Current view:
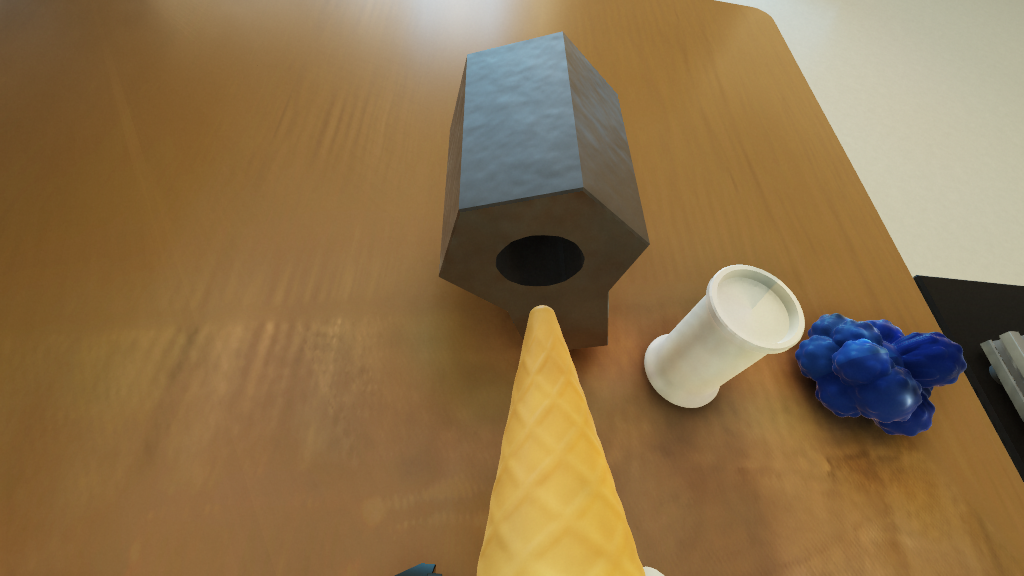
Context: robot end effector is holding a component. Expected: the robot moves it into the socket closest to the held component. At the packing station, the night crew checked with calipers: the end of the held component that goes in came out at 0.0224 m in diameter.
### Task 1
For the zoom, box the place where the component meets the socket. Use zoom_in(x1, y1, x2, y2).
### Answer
zoom_in(240, 16, 800, 576)
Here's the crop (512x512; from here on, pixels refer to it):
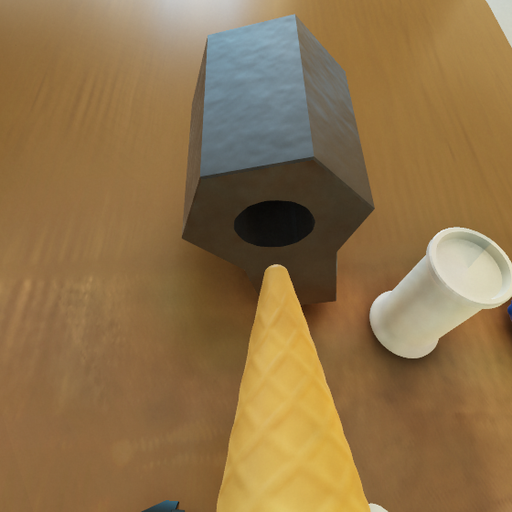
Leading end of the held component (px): (275, 266)
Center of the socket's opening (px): (274, 225)
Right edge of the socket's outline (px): (315, 223)
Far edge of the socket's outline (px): (275, 247)
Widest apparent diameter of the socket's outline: 81 px
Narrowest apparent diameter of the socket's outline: 46 px
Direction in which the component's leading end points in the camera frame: [-0.03, -0.88, 0.48]
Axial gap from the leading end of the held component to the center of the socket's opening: 18.6 mm
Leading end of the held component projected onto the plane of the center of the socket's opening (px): (272, 206)

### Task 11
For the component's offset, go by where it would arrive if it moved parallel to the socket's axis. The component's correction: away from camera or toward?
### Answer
Away from the camera.

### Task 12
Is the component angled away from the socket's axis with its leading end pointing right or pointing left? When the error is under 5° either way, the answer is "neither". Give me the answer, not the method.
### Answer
neither

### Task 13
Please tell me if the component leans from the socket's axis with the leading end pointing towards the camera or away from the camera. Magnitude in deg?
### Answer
Towards, 4°

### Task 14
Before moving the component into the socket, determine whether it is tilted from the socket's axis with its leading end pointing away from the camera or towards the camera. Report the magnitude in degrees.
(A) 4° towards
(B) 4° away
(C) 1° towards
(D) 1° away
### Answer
A
